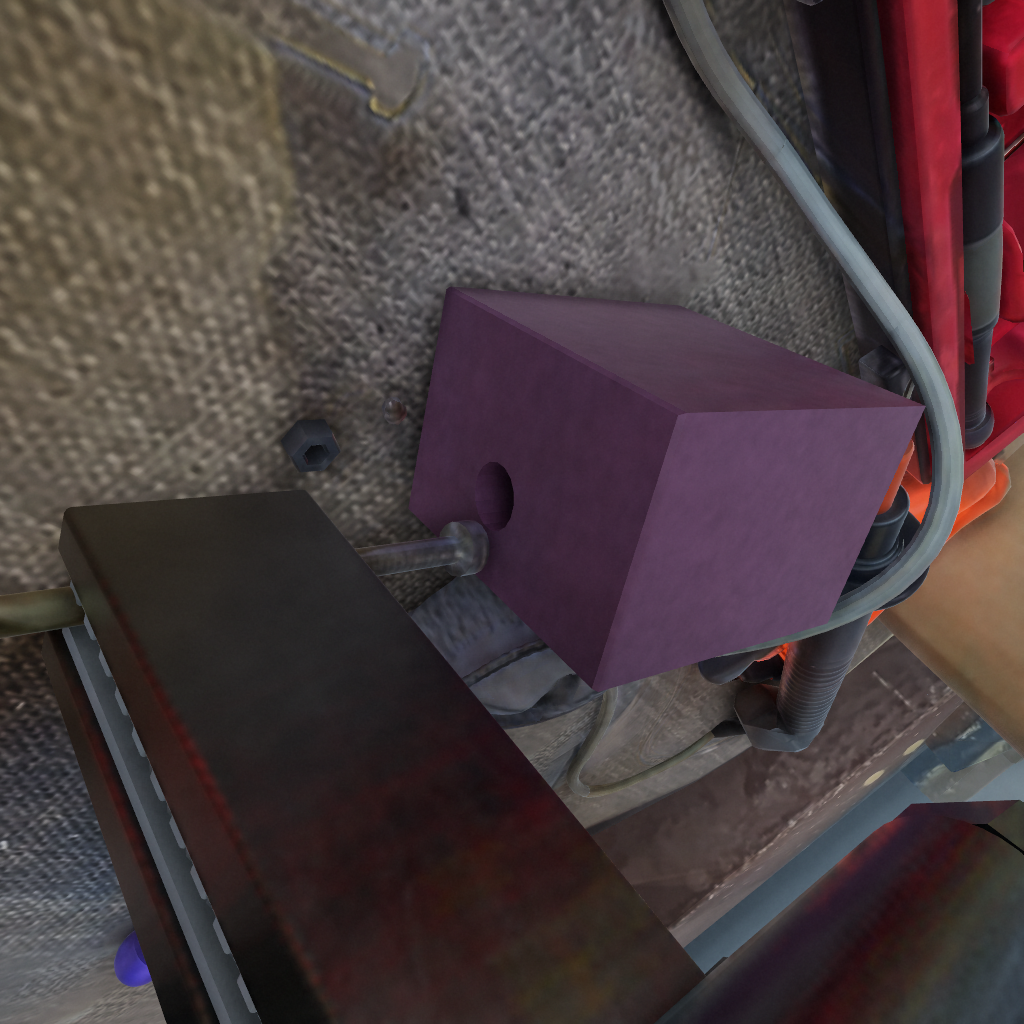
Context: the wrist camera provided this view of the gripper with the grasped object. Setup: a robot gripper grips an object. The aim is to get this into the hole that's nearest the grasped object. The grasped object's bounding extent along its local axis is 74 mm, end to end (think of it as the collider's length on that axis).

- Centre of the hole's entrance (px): [493, 496]
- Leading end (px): [476, 546]
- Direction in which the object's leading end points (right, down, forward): [0.71, -0.08, 0.70]
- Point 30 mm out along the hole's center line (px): [260, 519]
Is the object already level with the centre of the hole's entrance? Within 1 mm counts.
Yes
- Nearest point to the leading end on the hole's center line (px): [490, 497]
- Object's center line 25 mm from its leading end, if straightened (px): [292, 572]
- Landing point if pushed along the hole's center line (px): [480, 545]
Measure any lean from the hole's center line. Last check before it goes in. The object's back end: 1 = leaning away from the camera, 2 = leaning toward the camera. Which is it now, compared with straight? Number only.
2
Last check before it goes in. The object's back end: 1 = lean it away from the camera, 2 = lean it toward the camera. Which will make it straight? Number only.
1
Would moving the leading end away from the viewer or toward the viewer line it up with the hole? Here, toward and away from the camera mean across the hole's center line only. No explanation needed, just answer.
Toward
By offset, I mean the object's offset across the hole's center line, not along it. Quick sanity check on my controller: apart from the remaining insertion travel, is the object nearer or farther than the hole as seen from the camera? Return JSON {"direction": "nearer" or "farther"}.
{"direction": "farther"}
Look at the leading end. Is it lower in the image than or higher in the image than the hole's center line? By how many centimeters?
0.61 cm lower
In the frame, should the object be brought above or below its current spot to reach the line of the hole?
Above
